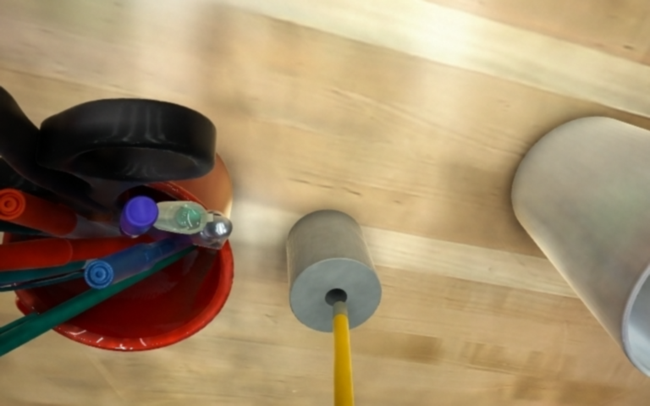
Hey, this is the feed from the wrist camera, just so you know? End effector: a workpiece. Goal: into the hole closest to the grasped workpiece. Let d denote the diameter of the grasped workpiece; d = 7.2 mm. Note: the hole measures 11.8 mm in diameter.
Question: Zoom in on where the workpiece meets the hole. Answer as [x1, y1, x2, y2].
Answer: [280, 230, 400, 350]
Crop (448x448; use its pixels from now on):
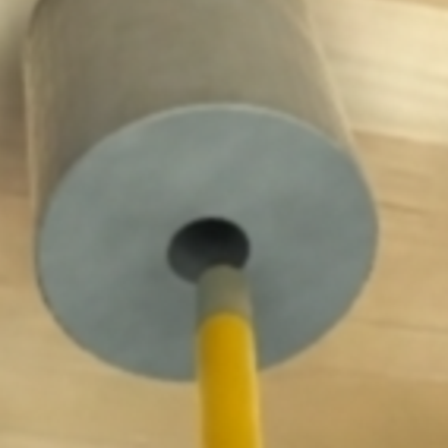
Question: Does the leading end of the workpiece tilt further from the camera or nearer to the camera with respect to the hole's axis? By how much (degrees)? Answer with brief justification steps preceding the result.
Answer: Leading end at [222, 282]
30 mm back along its center line: [227, 404]
If it were straight, that would be at [255, 443]
The difference has a component of 39.5 px nearer to the camera
At about 6.29 px/mm, that's 39.5 / 6.29 = 6.3 mm
Its back end leans asin(6.3 / 30) = 12° that way, so its leading end points further from the camera
Answer: further, 12 deg
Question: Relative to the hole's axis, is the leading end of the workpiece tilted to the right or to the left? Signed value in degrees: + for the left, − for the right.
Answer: -4
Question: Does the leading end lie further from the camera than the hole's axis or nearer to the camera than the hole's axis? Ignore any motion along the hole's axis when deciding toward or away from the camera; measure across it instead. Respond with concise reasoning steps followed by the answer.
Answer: Leading end at [222, 282], hole at [208, 251]
Gap along the axis ≈ 11.5 mm
Pushed straight in, it lands at [211, 229]
Its miss has a component of 20.9 px nearer to the camera
Scale that way ≈ 5.65 px/mm
Offset = 20.9 / 5.65 = 3.7 mm
Answer: nearer
